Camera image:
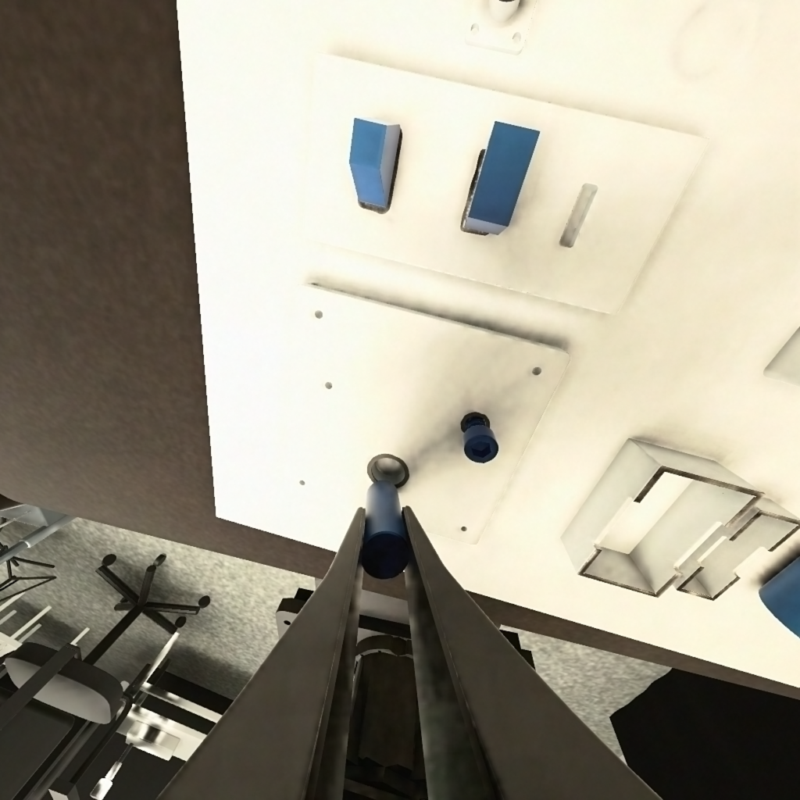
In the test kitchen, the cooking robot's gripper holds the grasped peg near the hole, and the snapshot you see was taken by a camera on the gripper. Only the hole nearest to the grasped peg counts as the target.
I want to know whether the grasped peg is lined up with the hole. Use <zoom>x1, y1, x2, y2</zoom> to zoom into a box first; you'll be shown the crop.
<zoom>280, 440, 490, 650</zoom>
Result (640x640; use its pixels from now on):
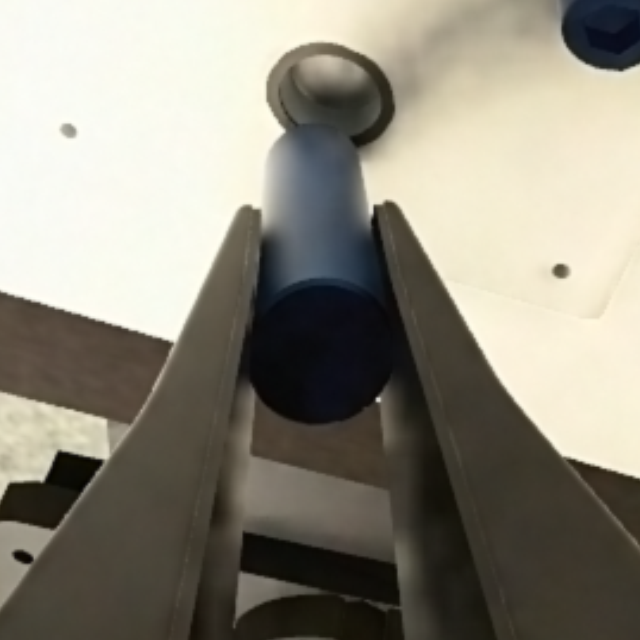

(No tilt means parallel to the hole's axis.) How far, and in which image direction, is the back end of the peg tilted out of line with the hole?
7° to the right

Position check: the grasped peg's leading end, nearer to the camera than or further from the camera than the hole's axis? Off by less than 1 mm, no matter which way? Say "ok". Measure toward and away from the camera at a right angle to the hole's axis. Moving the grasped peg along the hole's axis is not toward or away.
further

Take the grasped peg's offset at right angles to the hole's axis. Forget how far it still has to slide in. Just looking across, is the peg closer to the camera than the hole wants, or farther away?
farther away

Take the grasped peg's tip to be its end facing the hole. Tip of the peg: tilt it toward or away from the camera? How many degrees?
Toward, 24°

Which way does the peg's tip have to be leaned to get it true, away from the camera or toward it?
Toward
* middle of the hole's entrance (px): [329, 99]
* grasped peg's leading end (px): [312, 169]
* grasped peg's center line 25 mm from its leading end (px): [315, 241]
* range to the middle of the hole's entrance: 14.2 cm
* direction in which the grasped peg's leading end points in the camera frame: [-0.08, -0.04, 1.00]
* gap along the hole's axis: 5.0 mm
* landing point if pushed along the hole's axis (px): [318, 148]
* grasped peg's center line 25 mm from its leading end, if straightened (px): [276, 298]
